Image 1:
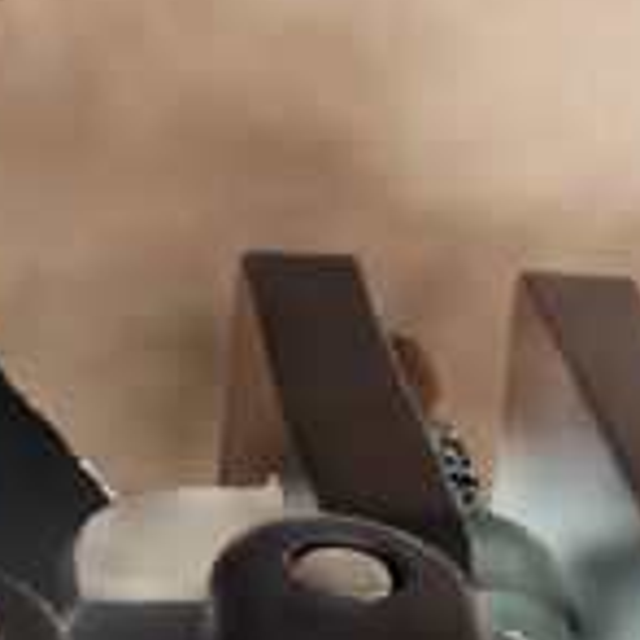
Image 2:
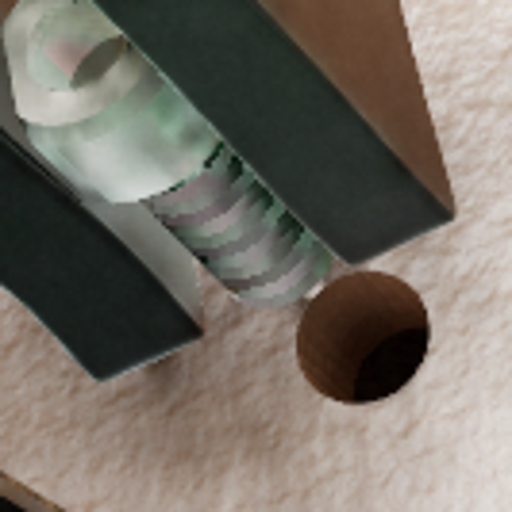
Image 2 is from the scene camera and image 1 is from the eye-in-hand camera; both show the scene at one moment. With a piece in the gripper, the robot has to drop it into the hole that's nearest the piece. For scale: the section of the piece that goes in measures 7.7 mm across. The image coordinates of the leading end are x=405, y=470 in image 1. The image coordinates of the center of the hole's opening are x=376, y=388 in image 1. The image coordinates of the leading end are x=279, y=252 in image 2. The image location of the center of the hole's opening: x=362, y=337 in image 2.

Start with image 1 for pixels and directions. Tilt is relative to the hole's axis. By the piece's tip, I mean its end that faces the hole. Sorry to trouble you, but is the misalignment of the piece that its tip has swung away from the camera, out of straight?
Yes
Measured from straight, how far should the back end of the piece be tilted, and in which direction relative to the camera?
14°, away from the camera
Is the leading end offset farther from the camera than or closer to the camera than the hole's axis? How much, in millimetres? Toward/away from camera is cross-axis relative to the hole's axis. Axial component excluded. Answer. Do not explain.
Closer, 3 mm
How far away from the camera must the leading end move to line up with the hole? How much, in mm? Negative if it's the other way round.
3
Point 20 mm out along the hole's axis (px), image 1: x=450, y=600
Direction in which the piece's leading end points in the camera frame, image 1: [0.00, -0.20, 0.98]
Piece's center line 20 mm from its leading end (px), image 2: x=119, y=83
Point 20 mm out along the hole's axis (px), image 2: x=256, y=232
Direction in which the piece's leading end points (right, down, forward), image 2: [0.43, 0.42, 0.80]
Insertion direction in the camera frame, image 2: [0.30, 0.26, 0.92]
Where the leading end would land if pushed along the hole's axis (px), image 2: x=337, y=309
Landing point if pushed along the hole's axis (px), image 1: x=367, y=359
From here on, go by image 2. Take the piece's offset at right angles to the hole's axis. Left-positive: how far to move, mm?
-2 mm
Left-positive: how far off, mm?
2 mm
